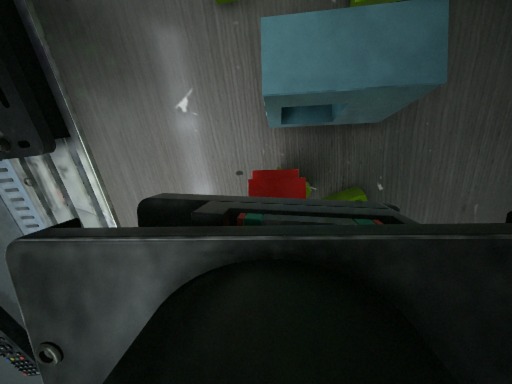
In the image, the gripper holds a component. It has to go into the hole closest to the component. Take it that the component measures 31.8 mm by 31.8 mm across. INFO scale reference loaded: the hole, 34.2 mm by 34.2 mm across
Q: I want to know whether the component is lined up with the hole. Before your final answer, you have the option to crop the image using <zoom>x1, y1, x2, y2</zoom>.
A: <zoom>110, 50, 360, 300</zoom>
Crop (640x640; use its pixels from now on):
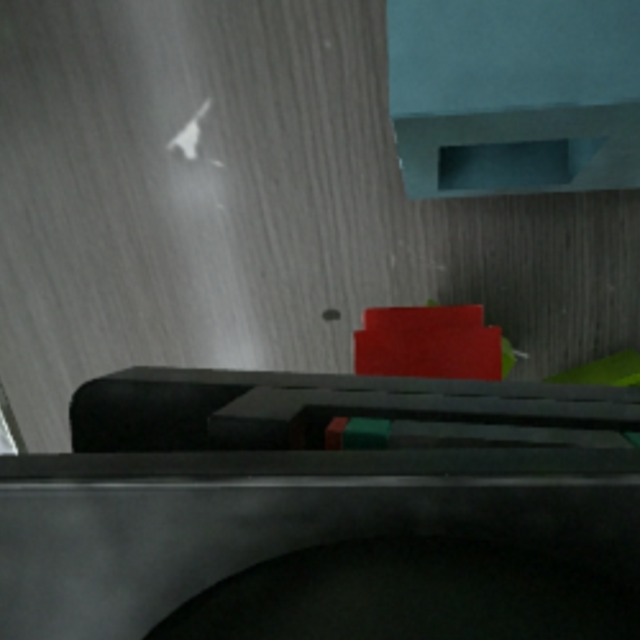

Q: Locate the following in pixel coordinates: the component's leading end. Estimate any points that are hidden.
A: (417, 309)

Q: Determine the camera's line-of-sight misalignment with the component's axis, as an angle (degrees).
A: 87

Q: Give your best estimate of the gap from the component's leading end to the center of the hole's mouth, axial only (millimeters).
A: 33

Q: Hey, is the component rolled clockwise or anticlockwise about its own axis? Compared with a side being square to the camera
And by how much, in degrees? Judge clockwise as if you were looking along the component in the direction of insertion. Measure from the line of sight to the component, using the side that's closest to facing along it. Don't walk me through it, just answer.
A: 7 degrees clockwise

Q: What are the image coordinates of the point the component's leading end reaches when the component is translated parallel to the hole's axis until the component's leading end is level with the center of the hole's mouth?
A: (415, 172)

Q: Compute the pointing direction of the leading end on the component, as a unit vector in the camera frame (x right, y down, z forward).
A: [-0.03, -1.00, -0.05]

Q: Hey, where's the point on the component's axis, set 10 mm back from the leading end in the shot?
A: (418, 350)

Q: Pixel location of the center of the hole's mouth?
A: (511, 167)

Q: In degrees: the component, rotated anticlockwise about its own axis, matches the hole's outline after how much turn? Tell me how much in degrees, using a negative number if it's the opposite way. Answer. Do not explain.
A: 9

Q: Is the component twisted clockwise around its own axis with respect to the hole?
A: yes

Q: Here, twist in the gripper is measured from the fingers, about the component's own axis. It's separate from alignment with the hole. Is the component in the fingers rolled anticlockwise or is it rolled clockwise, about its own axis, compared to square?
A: clockwise
